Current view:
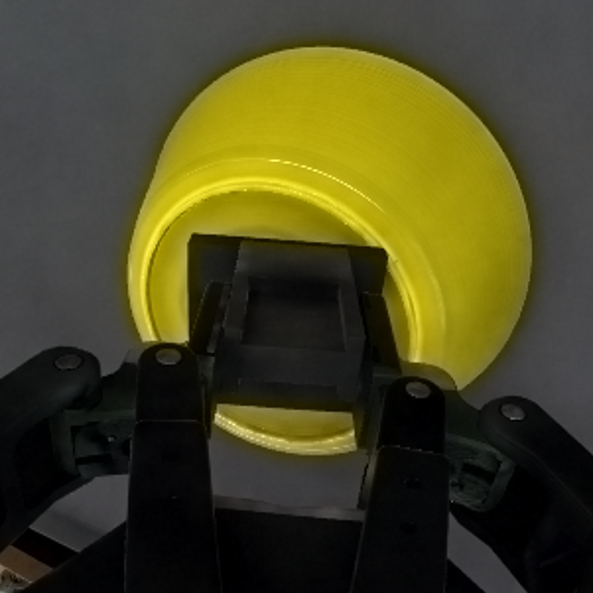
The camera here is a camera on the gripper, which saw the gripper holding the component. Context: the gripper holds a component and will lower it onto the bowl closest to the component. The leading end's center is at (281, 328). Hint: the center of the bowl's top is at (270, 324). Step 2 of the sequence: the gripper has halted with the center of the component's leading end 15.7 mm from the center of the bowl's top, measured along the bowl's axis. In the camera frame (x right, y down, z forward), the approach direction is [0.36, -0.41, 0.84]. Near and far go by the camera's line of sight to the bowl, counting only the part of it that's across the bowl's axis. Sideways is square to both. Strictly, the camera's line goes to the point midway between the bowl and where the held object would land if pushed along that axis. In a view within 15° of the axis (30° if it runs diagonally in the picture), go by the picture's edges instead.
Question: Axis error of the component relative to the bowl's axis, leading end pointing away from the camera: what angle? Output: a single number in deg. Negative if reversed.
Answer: 11
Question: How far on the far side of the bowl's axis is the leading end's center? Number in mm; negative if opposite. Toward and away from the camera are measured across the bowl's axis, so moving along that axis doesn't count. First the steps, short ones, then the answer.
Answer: Leading end at (281, 328), bowl at (270, 324)
Gap along the axis ≈ 15.7 mm
Pushed straight on, it lands at (297, 305)
Its miss has a component of 31.0 px nearer to the camera
Scale that way ≈ 2.36 px/mm
Offset = 31.0 / 2.36 = 13.1 mm
Answer: -13.1
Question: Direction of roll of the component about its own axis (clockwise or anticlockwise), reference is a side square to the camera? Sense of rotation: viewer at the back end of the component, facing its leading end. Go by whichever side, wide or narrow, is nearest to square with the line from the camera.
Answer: clockwise
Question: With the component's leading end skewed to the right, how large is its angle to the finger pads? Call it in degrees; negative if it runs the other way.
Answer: -1
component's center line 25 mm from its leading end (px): (279, 372)
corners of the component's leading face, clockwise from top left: (191, 232), (385, 247), (358, 409), (190, 397)
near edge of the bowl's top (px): (365, 195)
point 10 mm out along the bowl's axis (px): (259, 338)
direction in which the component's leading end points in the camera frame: [0.02, -0.42, 0.91]
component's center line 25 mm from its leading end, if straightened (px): (250, 370)
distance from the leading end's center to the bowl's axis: 13.6 mm
